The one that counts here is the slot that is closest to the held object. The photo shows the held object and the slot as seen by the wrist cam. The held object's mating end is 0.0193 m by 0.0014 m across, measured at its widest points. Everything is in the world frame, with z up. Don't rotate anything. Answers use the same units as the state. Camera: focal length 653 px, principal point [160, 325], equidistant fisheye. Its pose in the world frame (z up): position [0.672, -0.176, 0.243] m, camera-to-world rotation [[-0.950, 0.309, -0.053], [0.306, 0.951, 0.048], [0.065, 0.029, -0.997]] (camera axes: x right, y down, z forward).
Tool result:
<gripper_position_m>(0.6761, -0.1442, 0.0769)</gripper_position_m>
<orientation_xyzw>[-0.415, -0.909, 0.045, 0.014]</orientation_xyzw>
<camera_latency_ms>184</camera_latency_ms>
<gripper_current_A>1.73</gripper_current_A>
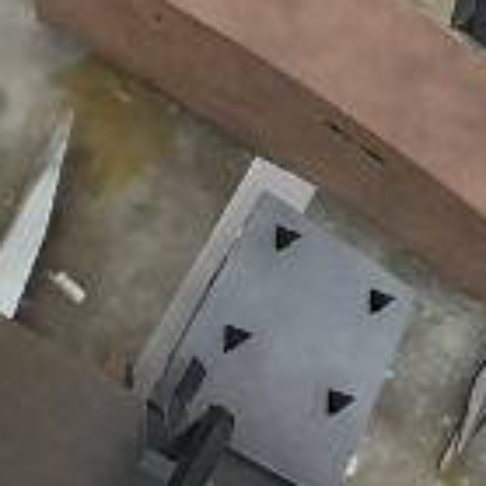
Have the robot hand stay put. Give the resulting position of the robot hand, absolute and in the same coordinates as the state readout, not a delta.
(0.6761, -0.1442, 0.0769)
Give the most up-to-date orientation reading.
[-0.415, -0.909, 0.045, 0.014]
